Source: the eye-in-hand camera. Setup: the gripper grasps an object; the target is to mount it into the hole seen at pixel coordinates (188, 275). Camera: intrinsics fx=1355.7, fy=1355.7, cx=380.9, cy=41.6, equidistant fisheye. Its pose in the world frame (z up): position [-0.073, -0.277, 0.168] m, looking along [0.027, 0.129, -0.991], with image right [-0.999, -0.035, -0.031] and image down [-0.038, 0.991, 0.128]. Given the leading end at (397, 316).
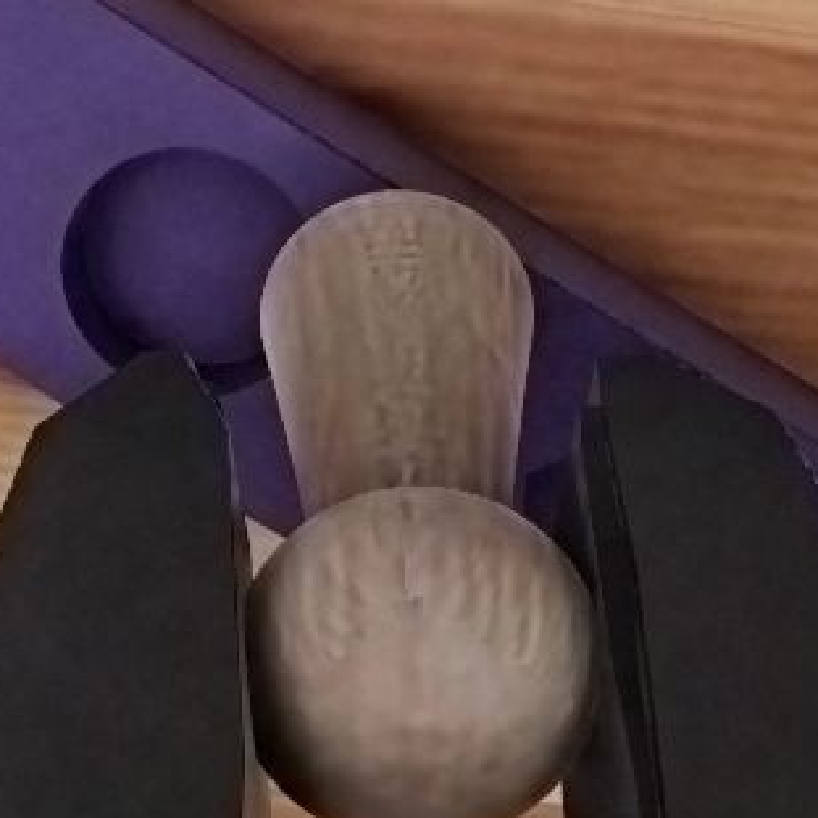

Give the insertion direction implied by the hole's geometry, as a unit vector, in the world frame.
[0.00, 0.00, -1.00]
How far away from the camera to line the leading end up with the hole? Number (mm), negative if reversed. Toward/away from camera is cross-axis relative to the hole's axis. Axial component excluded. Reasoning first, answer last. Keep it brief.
Leading end at (397, 316), hole at (188, 275)
Gap along the axis ≈ 25.8 mm
Pushed straight in, it lands at (402, 237)
Its miss has a component of 103.7 px nearer to the camera
Scale that way ≈ 8.89 px/mm
Offset = 103.7 / 8.89 = 11.7 mm
So: 11.7
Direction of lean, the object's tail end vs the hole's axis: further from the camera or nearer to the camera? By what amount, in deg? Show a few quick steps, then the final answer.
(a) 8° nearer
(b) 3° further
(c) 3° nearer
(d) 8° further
Leading end at (397, 316)
50 mm back along its center line: (417, 664)
If it were straight, that would be at (377, 615)
The difference has a component of 37.7 px further from the camera
At about 15.53 px/mm, that's 37.7 / 15.53 = 2.4 mm
Its tail end leans asin(2.4 / 50) = 3° that way, so its leading end points nearer to the camera
So: b
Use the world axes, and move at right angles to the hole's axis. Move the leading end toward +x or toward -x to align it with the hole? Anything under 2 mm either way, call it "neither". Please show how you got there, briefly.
Move to the right ≈ -20.4 mm, along [-0.96, 0.28, 0.00]
Move further from the camera ≈ 11.7 mm, along [0.28, 0.96, 0.00]
x: -20.4 × -0.96 + 11.7 × 0.28 = 22.9 mm
So: +x
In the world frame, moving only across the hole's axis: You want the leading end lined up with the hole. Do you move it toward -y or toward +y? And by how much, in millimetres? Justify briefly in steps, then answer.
Move to the right ≈ -20.4 mm, along [-0.96, 0.28, 0.00]
Move further from the camera ≈ 11.7 mm, along [0.28, 0.96, 0.00]
y: -20.4 × 0.28 + 11.7 × 0.96 = 5.5 mm
So: 5.5 mm +y
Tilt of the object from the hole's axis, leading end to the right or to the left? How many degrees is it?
4° left
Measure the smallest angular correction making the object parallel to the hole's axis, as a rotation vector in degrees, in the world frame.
[4, 3, 0]
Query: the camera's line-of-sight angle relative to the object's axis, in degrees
23
